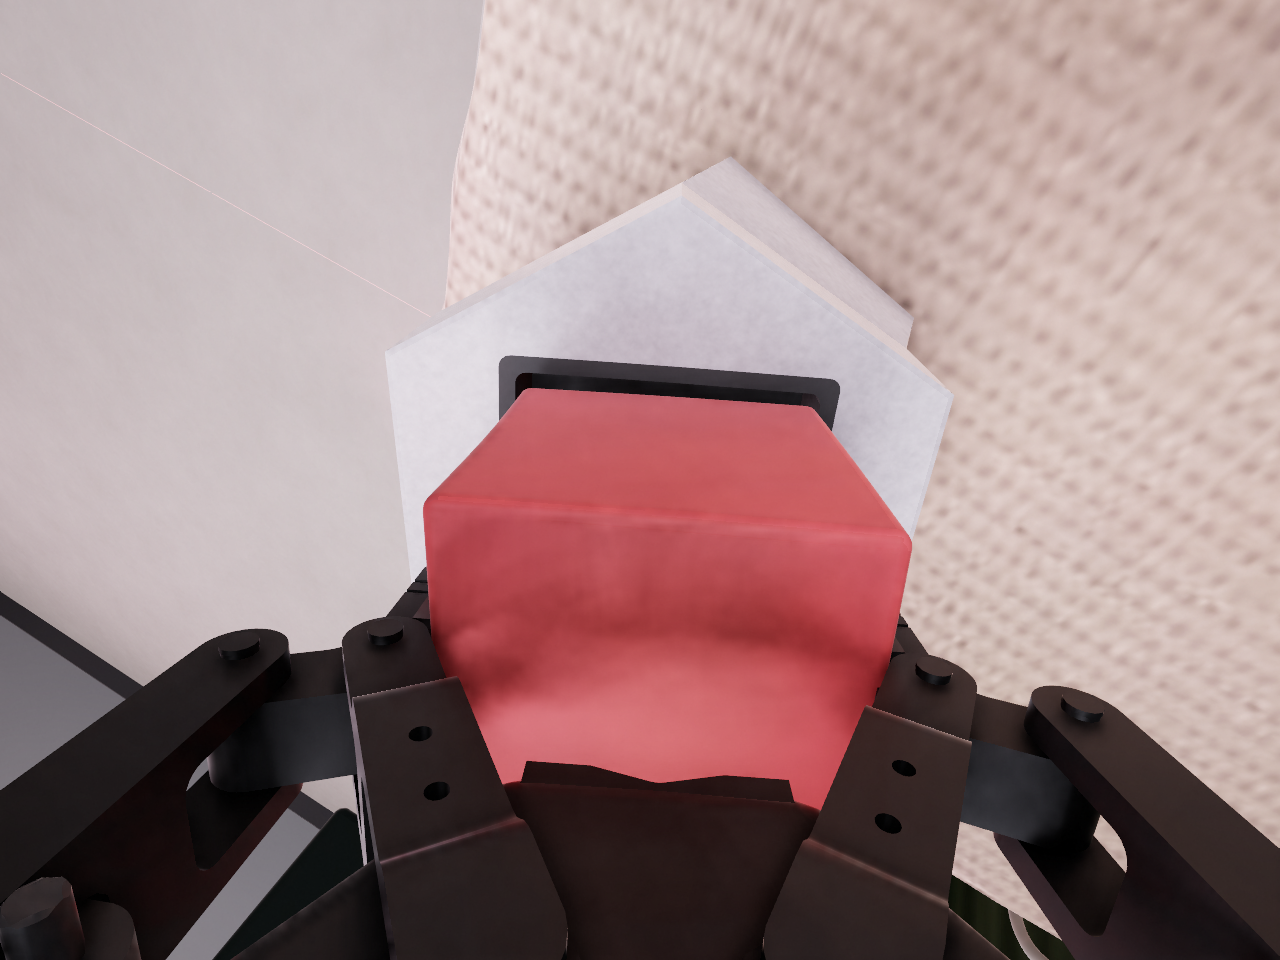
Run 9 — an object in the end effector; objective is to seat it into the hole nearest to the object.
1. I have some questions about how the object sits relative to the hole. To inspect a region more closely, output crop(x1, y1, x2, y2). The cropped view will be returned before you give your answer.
crop(430, 150, 1080, 800)
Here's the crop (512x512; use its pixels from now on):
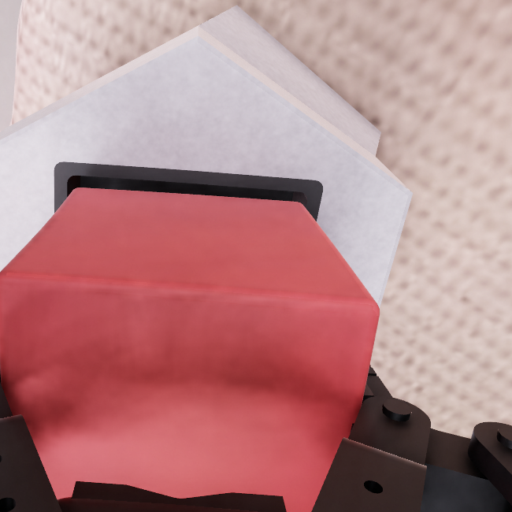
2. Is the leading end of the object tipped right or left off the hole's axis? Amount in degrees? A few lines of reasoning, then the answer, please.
Leading end at (178, 298)
50 mm back along its center line: (176, 387)
If it were straight, that would be at (172, 405)
The difference has a component of 3.0 px right
At about 4.13 px/mm, that's 3.0 / 4.13 = 0.7 mm
Its back end leans asin(0.7 / 50) = 1° that way, so its leading end points left
Answer: Left, 1°
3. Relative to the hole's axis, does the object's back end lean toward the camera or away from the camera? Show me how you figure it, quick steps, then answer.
Leading end at (178, 298)
50 mm back along its center line: (176, 387)
If it were straight, that would be at (172, 405)
The difference has a component of 17.2 px toward the camera
At about 3.19 px/mm, that's 17.2 / 3.19 = 5.4 mm
Its back end leans asin(5.4 / 50) = 6° that way, so its leading end points away from the camera
Answer: Toward
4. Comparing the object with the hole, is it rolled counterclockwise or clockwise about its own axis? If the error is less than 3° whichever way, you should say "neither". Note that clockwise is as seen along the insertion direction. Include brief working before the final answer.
Across its leading end, its midline runs from (70, 291) to (287, 306)
Matched to the hole, that would run from (70, 290) to (287, 306)
So it's rolled about 0°
Answer: neither
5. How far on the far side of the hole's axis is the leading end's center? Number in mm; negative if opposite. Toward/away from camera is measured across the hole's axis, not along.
-1.8
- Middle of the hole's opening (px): (177, 288)
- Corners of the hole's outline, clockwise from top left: (64, 173), (308, 192), (271, 384), (69, 367)
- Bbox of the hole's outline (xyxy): [64, 173, 308, 384]
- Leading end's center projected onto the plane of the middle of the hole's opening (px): (179, 284)
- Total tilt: 6°
